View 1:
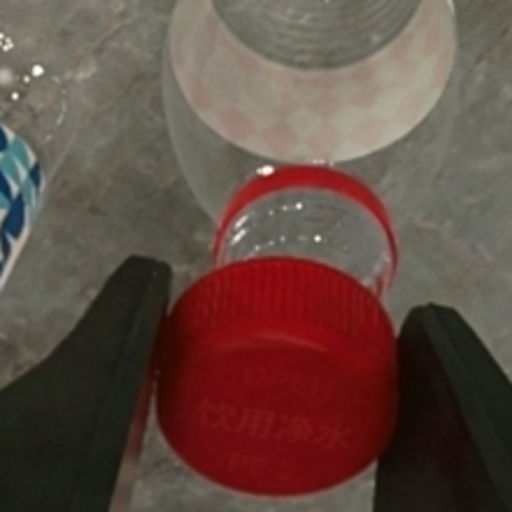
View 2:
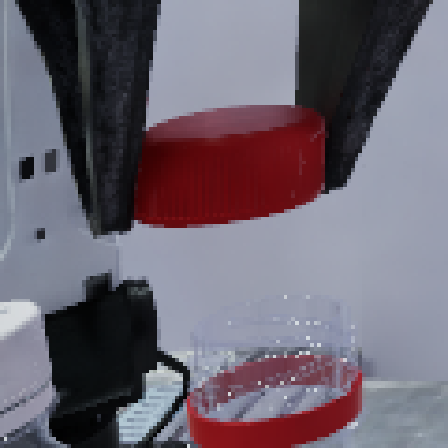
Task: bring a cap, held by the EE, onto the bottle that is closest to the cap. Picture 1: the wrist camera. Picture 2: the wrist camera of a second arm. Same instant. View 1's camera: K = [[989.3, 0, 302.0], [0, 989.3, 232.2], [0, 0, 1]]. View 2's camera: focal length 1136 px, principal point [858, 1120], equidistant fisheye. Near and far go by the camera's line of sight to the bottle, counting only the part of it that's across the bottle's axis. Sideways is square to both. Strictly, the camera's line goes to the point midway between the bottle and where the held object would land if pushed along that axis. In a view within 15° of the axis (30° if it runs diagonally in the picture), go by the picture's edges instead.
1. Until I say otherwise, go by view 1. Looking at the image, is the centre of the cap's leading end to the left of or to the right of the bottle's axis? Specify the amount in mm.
Left, 3 mm

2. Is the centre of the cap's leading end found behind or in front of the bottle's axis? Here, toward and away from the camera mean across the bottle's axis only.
In front

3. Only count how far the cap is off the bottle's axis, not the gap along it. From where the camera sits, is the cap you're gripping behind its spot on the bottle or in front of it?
In front

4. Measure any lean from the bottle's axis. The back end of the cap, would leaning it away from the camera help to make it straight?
No

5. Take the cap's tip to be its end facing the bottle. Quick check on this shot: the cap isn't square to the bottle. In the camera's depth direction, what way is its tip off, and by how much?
Toward the camera, 3°
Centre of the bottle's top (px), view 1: [303, 307]
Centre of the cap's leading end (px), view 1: [279, 348]
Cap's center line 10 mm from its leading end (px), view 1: [276, 407]
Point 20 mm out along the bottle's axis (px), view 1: [300, 401]
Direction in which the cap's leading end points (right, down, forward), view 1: [0.02, -0.58, 0.82]
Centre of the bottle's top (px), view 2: [270, 317]
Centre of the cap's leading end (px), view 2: [227, 198]
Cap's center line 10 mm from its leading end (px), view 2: [228, 137]
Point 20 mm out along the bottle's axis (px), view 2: [267, 195]
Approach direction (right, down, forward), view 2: [-0.22, 0.52, 0.83]
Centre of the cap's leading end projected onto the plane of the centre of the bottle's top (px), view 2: [231, 313]
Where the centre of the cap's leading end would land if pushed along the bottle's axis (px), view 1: [285, 262]

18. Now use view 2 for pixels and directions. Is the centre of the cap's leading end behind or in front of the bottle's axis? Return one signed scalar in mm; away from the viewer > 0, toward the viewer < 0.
6
